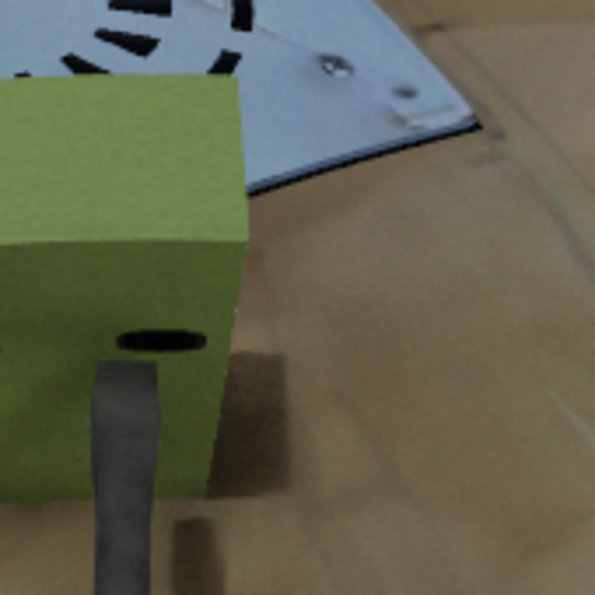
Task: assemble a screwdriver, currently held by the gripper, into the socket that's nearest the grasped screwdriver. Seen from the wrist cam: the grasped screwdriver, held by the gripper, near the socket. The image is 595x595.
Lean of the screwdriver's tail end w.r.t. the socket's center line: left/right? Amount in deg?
0°
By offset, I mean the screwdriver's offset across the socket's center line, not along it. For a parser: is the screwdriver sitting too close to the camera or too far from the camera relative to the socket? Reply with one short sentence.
It is too close to the camera.
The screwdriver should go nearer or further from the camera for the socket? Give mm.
Further, 3 mm.
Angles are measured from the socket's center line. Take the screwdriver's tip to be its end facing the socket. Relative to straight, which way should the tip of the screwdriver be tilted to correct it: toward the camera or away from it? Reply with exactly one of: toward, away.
toward
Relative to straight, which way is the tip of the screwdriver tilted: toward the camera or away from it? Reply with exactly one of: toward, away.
away
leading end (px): (126,363)
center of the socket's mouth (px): (161,341)
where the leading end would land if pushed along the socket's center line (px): (126,328)
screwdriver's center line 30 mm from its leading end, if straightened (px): (129,581)
